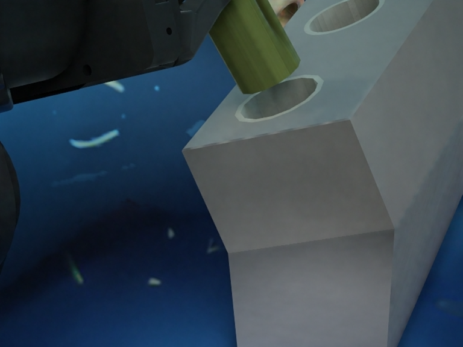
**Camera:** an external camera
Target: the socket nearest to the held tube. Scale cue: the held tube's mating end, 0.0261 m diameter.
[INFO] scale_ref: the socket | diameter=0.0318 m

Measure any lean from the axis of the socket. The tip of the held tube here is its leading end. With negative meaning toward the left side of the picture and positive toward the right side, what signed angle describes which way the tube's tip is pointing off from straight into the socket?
+6°
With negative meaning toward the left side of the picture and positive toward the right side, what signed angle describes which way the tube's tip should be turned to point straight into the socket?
-6°
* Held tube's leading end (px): [270, 75]
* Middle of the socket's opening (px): [279, 98]
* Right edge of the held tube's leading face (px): [300, 59]
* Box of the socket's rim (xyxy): [241, 77, 317, 119]
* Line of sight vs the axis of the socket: 70°
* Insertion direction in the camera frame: [0.38, 0.85, 0.37]
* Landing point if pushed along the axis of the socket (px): [279, 97]
